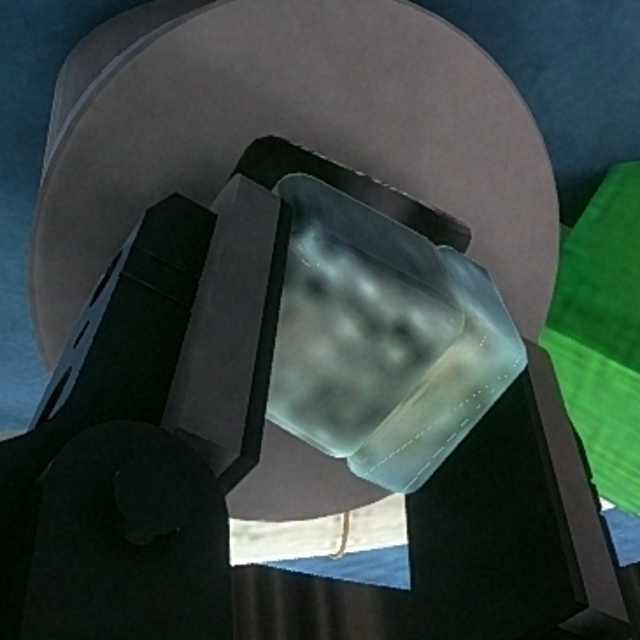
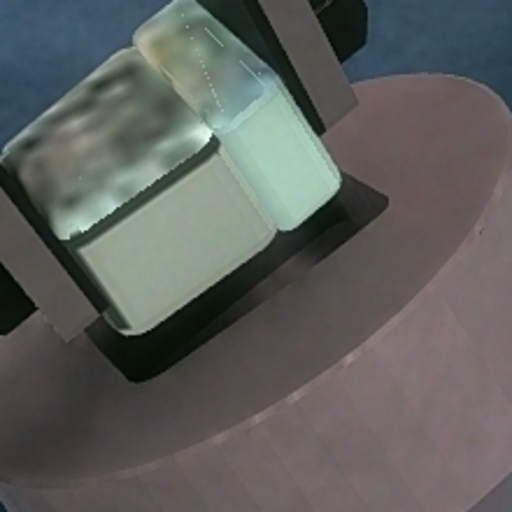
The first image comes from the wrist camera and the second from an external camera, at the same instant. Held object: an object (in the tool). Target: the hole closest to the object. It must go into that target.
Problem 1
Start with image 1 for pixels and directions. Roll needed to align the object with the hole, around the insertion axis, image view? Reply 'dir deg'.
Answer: ccw 3
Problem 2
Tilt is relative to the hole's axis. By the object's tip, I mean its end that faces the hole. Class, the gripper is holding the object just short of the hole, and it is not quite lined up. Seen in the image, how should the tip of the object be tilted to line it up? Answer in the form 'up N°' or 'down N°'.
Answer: down 13°
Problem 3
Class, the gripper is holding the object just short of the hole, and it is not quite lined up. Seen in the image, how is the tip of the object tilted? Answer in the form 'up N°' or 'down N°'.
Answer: up 13°
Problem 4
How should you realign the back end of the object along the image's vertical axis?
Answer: Tilt it up
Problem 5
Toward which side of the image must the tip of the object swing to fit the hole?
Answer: Left
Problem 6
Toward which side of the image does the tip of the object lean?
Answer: Right
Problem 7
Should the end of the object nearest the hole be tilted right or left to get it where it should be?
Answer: left
